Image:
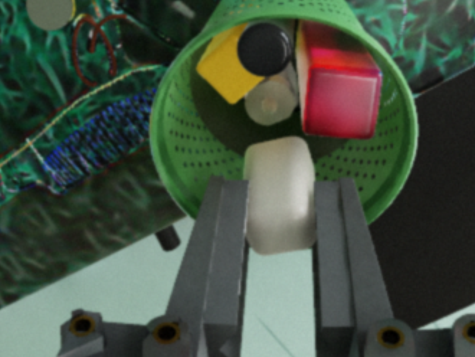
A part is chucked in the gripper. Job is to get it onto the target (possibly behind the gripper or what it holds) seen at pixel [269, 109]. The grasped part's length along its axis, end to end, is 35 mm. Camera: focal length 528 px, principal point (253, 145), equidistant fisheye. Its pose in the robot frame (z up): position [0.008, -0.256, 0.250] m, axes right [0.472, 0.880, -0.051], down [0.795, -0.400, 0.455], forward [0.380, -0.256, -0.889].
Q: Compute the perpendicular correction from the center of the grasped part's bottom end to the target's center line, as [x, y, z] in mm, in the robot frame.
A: [-5.6, -2.3, 0.0]
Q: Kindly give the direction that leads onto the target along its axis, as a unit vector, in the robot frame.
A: [0.00, 0.00, -1.00]
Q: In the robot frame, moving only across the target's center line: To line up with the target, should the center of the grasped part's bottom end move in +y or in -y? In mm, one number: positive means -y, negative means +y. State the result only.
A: 2.3
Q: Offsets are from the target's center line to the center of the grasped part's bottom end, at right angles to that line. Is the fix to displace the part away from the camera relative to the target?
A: No
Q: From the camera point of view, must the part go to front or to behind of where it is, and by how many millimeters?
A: To front, 3.8 mm
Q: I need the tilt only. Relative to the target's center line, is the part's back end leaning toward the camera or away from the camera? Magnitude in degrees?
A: Away, 13°
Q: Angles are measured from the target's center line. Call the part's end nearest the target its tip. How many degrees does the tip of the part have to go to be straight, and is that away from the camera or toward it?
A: 13°, away from the camera
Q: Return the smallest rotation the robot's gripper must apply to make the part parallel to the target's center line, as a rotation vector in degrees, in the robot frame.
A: [-6, -11, 0]
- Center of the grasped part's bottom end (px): (280, 161)
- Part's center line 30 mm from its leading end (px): (279, 227)
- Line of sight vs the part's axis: 42°
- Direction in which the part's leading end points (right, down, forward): [0.04, -0.64, 0.77]
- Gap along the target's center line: 37.0 mm
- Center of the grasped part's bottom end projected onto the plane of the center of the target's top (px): (280, 118)
